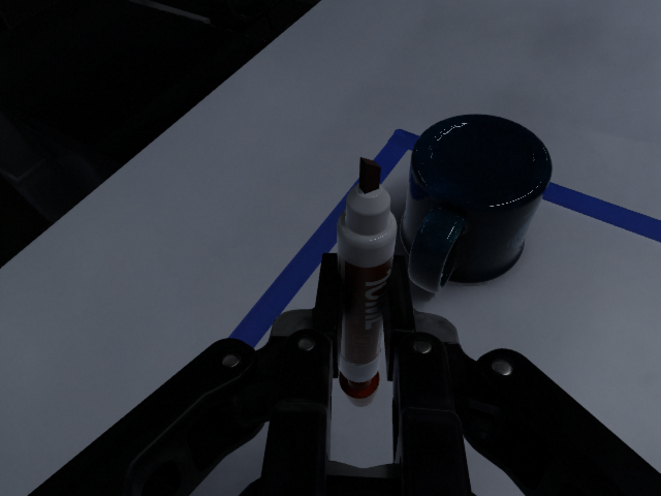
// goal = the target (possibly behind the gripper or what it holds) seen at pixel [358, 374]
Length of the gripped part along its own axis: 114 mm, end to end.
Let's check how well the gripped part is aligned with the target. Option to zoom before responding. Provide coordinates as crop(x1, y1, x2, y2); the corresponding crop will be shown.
crop(310, 290, 420, 400)
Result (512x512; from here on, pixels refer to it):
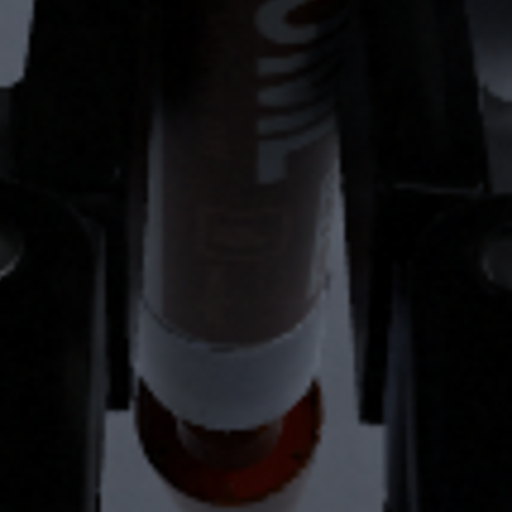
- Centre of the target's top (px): (226, 390)
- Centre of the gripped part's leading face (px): (226, 341)
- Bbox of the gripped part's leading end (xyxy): [133, 256, 320, 431]
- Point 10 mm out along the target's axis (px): (221, 355)
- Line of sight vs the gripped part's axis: 26°
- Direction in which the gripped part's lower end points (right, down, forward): [0.02, 0.65, 0.76]
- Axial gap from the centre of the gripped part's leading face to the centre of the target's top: 6 mm
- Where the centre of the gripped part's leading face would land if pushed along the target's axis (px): (229, 363)

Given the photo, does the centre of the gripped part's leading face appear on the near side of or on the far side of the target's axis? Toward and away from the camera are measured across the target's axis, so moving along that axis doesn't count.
Far side

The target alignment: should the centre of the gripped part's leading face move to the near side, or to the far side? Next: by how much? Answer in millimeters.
3 mm to the near side

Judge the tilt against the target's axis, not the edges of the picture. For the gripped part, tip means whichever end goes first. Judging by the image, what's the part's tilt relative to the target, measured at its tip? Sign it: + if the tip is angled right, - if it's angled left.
-5°

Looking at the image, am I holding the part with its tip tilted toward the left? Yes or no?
Yes

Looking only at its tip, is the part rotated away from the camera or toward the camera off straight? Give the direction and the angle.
Toward the camera, 5°

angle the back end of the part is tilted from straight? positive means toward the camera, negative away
-5°
